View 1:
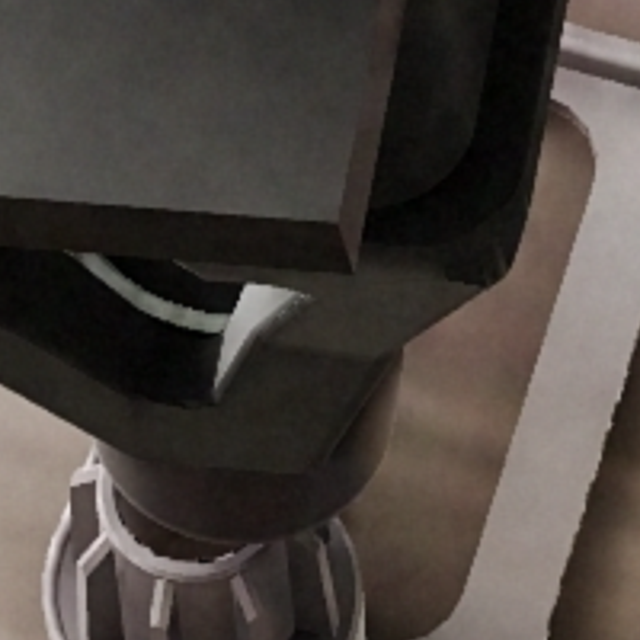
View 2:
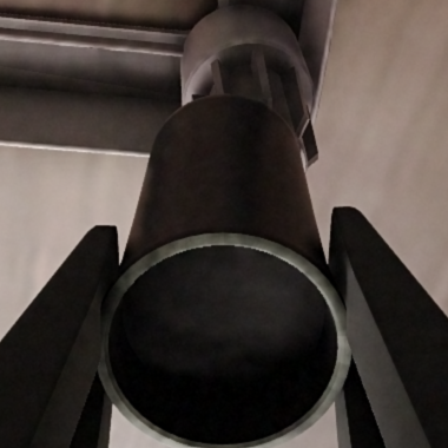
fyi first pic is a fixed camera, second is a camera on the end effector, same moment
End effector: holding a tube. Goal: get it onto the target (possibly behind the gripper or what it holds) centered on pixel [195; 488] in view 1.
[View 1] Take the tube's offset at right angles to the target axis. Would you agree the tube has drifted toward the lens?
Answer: No
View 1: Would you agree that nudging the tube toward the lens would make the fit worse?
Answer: No
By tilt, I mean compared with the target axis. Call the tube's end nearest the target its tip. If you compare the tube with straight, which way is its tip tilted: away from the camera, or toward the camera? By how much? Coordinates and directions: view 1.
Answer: Toward the camera, 4 degrees
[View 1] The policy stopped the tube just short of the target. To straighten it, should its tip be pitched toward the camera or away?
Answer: Its tip should be pitched away from the camera.
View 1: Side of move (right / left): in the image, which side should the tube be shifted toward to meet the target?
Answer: Left
